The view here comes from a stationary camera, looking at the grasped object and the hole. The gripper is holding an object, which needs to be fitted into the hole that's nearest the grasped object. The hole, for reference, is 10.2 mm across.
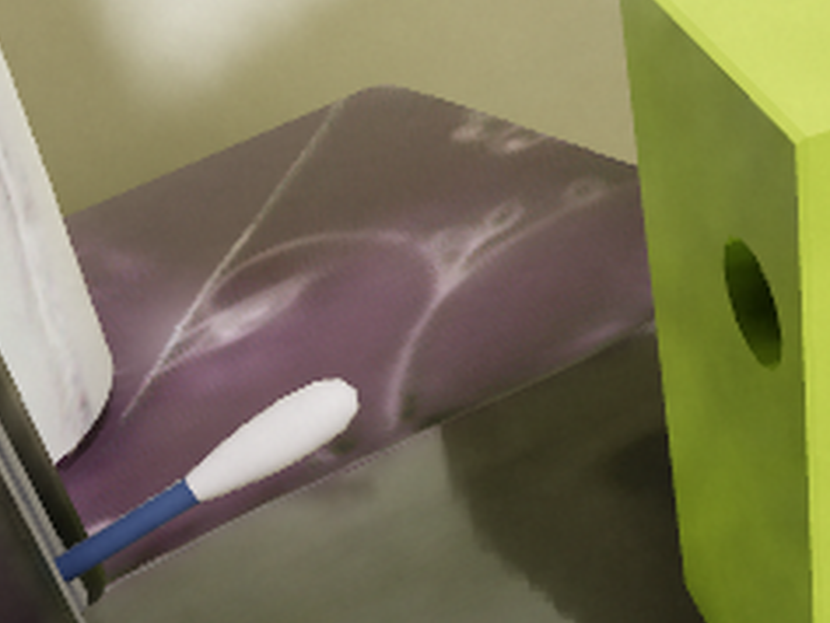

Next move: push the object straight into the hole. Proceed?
No. Tilt the object's tail end 15° toward the top of the picture and 14° to the near side, pivoting on its leading end. Move the object 1.9 mm toward the bottom of the picture. Then push it straight in.
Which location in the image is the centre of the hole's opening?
(751, 303)
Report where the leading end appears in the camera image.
(355, 389)
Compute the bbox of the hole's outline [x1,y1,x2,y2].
[723, 236, 782, 369]
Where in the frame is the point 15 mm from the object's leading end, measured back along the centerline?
(195, 488)
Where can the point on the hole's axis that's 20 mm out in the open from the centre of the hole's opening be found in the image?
(476, 382)
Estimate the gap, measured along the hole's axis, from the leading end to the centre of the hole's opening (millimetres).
28.7
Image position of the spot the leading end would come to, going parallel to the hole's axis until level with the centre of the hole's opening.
(747, 276)
